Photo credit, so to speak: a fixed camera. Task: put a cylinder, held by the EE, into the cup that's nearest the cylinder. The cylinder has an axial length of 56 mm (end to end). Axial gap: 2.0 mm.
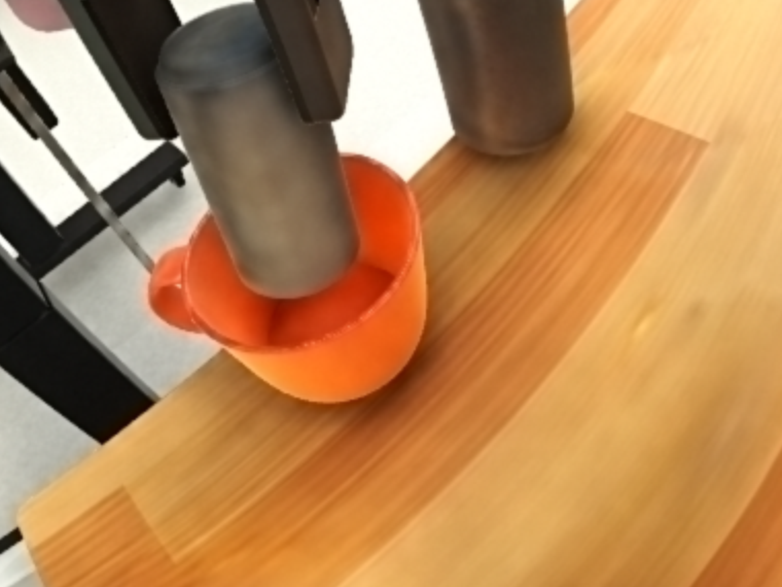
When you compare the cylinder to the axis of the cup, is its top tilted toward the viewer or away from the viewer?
away
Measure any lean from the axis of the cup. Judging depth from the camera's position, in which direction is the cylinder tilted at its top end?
Away from the camera's position
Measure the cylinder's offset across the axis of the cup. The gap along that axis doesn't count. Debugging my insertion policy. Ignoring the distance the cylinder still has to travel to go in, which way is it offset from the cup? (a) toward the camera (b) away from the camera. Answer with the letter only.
a
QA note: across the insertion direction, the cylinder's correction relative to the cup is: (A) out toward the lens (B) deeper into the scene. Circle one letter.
B
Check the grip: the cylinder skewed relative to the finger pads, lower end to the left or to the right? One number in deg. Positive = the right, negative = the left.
-1
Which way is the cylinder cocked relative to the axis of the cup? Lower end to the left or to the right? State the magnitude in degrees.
7 degrees left
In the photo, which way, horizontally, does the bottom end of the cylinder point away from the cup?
Left
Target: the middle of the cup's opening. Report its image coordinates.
(293, 240)
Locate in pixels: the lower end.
(298, 251)
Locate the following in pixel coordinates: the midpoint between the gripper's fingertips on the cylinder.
(251, 95)
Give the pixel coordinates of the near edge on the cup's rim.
(340, 326)
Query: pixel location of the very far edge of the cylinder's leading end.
(278, 214)
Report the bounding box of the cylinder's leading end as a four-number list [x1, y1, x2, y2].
[237, 207, 361, 300]
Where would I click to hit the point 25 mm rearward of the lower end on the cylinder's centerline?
(268, 164)
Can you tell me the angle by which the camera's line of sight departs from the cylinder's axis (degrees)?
46
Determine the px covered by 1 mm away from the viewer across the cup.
3.1
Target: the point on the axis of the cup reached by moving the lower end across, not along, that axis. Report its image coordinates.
(291, 235)
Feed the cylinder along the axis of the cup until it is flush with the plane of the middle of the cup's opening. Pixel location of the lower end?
(301, 256)
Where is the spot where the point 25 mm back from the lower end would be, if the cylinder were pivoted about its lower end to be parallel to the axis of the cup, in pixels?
(256, 174)
